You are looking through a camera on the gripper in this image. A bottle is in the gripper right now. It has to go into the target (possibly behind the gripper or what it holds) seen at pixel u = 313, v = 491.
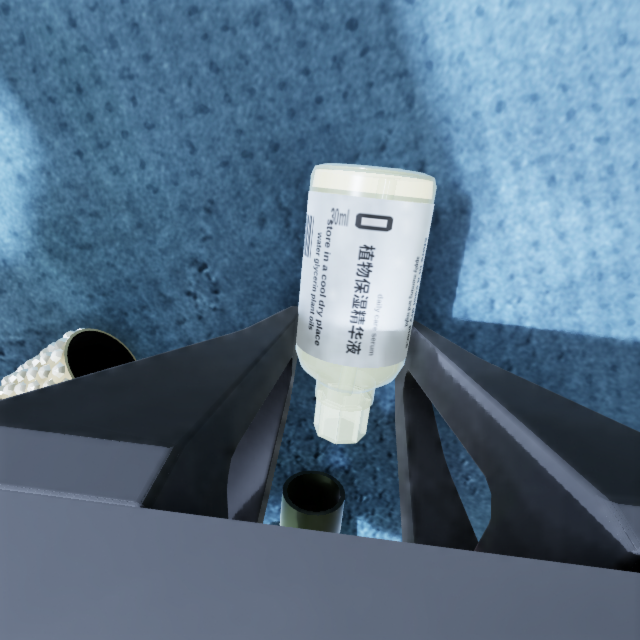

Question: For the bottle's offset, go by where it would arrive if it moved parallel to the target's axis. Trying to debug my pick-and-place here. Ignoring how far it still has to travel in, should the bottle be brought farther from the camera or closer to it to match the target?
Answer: Farther
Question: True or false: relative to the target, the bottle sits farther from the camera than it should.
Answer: False
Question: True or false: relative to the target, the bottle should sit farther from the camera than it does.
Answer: True
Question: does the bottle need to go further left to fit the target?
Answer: yes
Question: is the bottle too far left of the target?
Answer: no
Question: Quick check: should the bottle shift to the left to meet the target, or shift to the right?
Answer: It should shift to the left.
